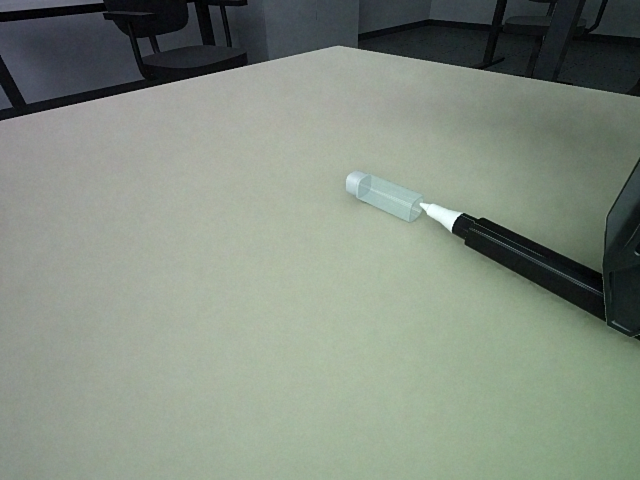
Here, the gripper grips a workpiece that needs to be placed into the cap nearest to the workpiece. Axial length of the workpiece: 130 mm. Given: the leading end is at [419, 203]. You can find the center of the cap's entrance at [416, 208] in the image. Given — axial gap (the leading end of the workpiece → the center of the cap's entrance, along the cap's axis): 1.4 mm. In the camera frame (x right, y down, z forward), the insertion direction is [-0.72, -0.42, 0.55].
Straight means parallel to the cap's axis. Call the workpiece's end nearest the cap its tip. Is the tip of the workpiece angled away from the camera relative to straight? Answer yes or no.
yes
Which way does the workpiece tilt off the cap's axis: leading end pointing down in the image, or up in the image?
up
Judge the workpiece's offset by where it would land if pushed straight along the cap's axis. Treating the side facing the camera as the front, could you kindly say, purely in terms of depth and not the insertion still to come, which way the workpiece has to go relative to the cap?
Toward the back
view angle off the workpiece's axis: 61 deg
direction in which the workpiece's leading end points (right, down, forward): [-0.62, -0.47, 0.63]
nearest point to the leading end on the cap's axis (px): [419, 210]
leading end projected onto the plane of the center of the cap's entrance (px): [416, 202]
